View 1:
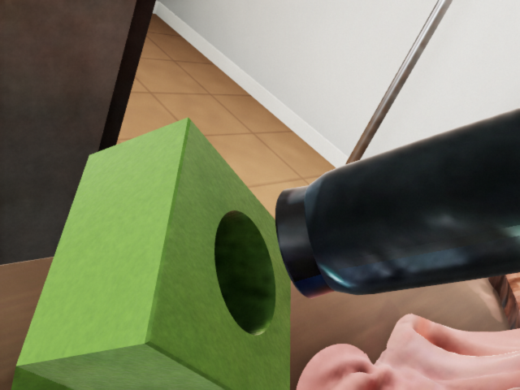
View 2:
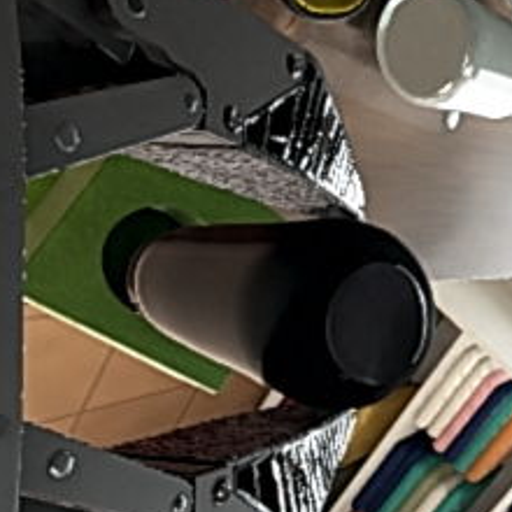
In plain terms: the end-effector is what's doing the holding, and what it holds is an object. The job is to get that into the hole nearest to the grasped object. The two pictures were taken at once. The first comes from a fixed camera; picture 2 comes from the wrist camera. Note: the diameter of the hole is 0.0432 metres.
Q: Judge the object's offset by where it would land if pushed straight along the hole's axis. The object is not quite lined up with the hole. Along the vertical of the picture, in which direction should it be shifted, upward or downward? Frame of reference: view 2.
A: Upward
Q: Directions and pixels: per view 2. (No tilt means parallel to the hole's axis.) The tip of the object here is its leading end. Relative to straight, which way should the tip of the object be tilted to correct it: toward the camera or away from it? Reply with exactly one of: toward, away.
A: toward
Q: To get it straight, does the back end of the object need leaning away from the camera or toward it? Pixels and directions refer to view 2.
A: Away from the camera
